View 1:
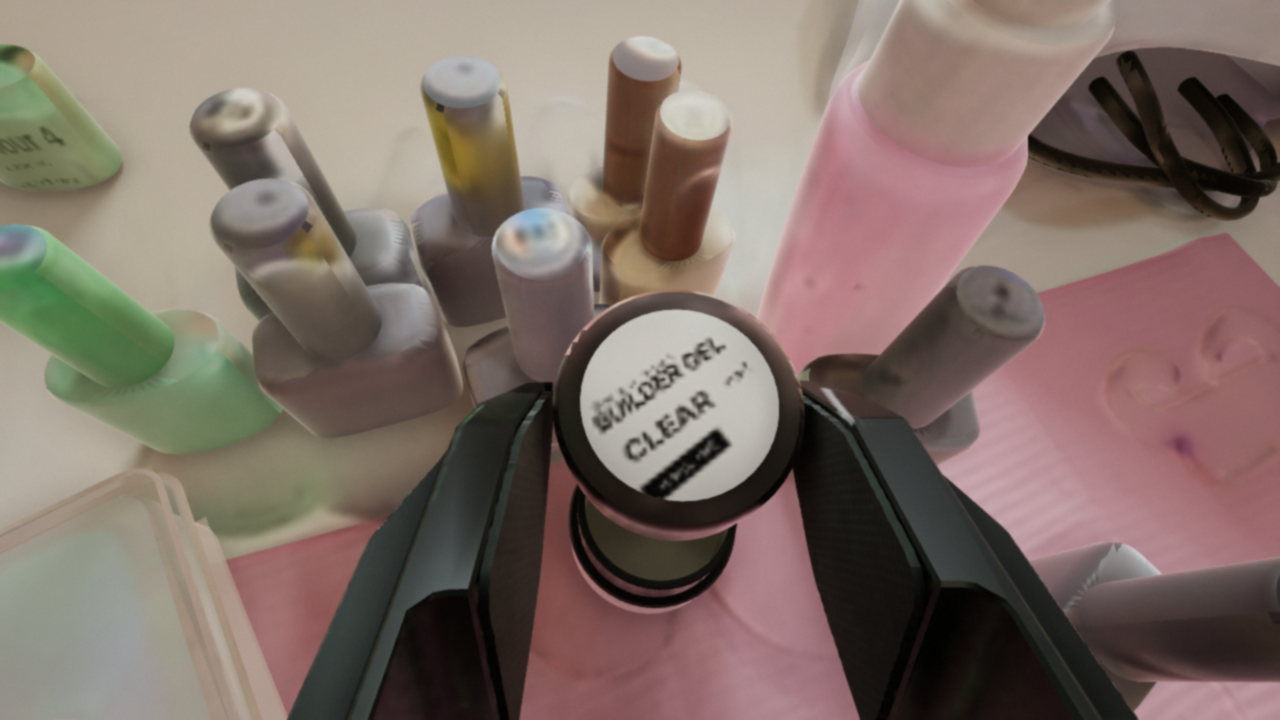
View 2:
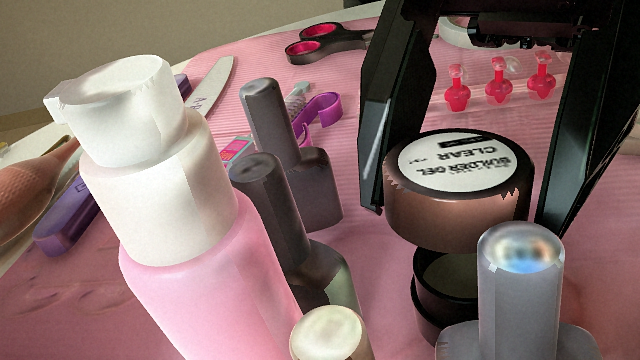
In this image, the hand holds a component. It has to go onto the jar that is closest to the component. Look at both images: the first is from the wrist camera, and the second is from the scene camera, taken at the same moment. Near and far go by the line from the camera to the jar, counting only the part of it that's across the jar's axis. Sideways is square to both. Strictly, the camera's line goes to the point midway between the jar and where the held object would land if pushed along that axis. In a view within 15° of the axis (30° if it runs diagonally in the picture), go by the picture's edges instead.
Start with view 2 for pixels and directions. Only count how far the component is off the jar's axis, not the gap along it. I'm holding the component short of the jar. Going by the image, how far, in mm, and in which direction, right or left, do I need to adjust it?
2.1 mm, right
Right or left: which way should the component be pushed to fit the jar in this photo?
It should be pushed to the right.
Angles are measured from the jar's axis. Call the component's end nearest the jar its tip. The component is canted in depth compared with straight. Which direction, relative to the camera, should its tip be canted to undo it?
Away from the camera
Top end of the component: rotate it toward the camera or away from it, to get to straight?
Toward
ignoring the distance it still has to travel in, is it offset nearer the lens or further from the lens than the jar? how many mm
nearer the lens, 6.2 mm
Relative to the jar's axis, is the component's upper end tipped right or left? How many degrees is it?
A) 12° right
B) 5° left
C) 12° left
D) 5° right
D
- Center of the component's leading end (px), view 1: (672, 426)
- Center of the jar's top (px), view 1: (658, 503)
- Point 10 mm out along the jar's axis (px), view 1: (664, 490)
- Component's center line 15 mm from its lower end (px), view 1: (680, 401)
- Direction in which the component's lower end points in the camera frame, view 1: [-0.03, 0.35, 0.94]
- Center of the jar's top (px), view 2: (466, 259)
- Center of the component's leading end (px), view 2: (453, 209)
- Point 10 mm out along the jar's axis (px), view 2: (464, 236)
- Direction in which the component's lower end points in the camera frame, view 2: [0.12, 0.84, 0.53]
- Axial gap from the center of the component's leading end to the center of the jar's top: 26.2 mm
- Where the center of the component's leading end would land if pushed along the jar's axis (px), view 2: (460, 275)
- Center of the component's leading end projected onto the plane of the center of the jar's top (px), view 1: (656, 471)
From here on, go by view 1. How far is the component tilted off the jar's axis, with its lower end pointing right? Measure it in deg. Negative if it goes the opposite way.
0
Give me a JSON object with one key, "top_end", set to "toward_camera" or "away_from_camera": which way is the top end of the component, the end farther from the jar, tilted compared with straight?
{"top_end": "toward_camera"}
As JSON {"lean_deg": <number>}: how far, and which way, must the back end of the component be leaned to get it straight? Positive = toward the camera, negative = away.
{"lean_deg": -7}
